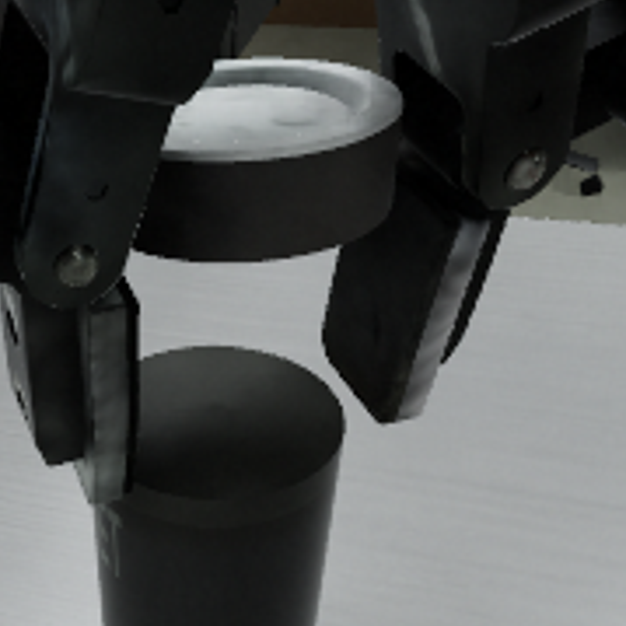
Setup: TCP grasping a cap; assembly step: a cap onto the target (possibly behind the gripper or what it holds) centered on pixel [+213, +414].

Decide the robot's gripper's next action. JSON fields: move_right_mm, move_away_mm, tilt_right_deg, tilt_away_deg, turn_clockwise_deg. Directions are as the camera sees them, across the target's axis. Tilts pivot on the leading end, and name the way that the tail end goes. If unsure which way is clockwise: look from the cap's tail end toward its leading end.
{"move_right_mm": -2.2, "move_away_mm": -4.2, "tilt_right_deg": 2, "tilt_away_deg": -3, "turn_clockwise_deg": 0}
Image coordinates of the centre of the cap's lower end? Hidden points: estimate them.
x=237, y=200
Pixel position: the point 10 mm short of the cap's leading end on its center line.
x=238, y=123
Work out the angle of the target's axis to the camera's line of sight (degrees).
53°
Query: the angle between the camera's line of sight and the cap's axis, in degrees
69°
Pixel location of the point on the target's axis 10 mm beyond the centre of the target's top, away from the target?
x=215, y=360
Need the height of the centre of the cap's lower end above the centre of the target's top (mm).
33.1 mm
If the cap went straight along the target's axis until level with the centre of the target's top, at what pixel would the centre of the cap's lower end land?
x=228, y=399
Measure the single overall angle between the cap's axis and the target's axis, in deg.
4°
